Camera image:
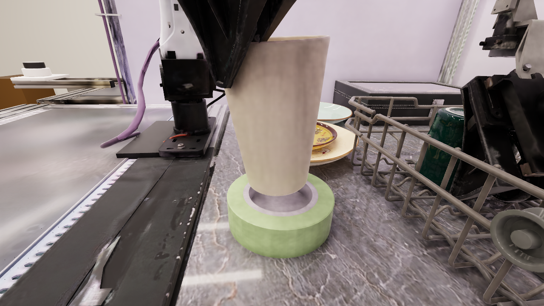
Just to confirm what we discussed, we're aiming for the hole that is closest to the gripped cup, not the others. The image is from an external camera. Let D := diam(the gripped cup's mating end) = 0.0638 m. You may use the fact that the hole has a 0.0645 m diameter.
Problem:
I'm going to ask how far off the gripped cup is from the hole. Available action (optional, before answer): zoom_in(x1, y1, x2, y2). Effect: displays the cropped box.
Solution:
zoom_in(150, 10, 410, 270)
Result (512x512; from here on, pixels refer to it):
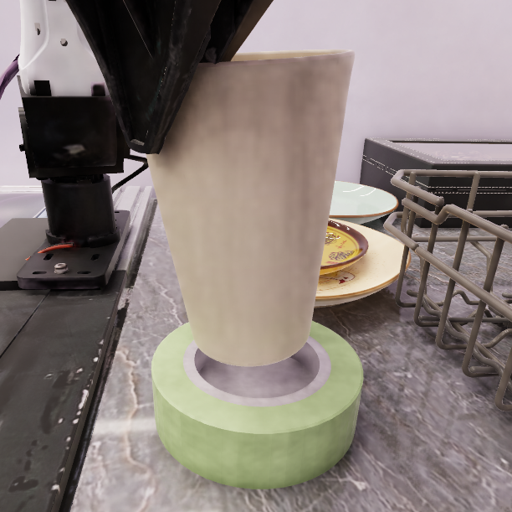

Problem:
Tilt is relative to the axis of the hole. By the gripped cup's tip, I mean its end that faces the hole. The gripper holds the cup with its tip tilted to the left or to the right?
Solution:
The tip is tilted to the right.

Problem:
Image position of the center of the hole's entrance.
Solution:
(256, 357)

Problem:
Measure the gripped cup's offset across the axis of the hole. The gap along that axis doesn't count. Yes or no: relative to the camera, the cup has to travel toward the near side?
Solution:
Yes

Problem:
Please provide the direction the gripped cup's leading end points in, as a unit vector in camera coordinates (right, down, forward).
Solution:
[0.05, 0.88, 0.48]

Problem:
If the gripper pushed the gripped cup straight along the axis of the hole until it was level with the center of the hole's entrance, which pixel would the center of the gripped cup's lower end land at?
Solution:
(250, 349)

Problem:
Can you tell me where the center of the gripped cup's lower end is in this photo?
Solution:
(251, 331)

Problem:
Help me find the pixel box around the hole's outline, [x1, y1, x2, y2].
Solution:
[194, 326, 319, 398]

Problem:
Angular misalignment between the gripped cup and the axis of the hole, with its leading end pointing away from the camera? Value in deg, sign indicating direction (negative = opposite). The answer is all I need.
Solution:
4

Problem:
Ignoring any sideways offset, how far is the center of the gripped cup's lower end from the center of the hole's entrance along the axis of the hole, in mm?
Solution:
10.7 mm

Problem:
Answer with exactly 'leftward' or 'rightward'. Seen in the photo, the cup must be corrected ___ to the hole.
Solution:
rightward

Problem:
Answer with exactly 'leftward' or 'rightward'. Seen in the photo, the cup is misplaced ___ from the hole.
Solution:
leftward

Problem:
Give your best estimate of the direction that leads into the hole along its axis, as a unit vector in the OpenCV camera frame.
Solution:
[-0.02, 0.91, 0.41]

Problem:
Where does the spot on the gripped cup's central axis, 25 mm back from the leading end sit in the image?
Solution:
(249, 290)

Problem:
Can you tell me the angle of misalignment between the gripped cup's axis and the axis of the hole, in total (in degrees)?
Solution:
6°
